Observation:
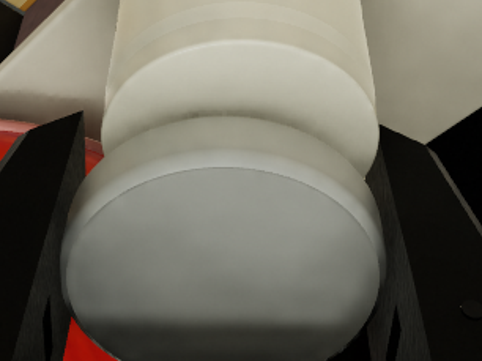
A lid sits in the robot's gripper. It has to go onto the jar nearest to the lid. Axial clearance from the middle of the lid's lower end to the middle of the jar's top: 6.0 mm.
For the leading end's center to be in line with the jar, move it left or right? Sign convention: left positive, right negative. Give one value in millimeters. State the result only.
-2.1

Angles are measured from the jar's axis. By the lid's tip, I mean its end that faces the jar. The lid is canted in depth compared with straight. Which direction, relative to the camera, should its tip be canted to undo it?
Toward the camera

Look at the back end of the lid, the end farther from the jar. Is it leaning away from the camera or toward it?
Toward it

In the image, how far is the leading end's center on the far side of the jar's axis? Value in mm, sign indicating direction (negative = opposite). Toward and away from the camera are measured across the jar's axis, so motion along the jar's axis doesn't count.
12.7

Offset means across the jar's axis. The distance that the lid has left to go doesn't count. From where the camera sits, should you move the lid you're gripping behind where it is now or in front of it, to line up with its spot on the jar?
In front
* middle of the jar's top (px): (240, 146)
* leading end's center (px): (224, 237)
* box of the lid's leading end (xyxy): [67, 114, 379, 341]
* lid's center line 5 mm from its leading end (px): (224, 264)
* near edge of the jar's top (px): (242, 40)
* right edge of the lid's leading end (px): (380, 238)
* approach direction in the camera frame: [-0.02, -0.60, 0.80]
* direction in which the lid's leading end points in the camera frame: [-0.02, -0.49, 0.87]
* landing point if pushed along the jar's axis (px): (225, 204)
